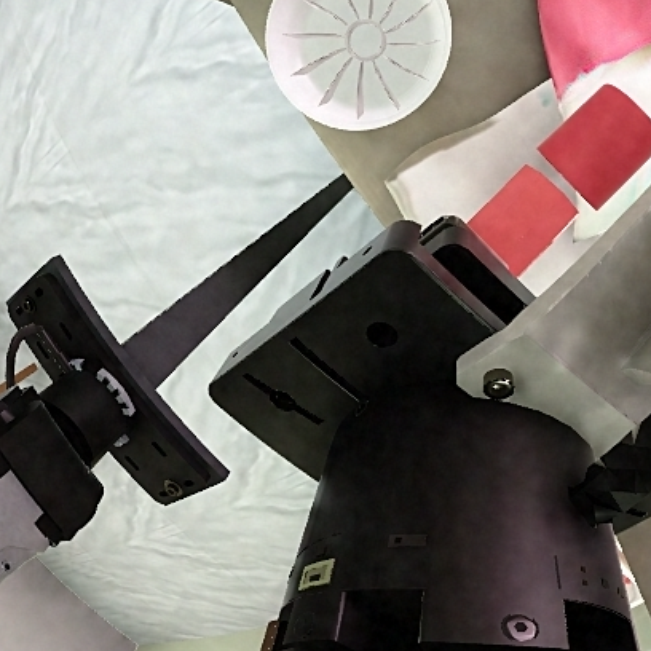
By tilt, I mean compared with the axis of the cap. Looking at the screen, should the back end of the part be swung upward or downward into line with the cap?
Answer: upward
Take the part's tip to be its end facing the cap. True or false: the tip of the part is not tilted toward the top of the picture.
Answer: False
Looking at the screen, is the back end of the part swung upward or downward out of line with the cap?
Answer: downward
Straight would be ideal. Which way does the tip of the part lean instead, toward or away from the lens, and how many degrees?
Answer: Away from the lens, 11.2°
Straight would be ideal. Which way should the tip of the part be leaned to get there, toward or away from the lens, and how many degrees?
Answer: Toward the lens, 11.2°
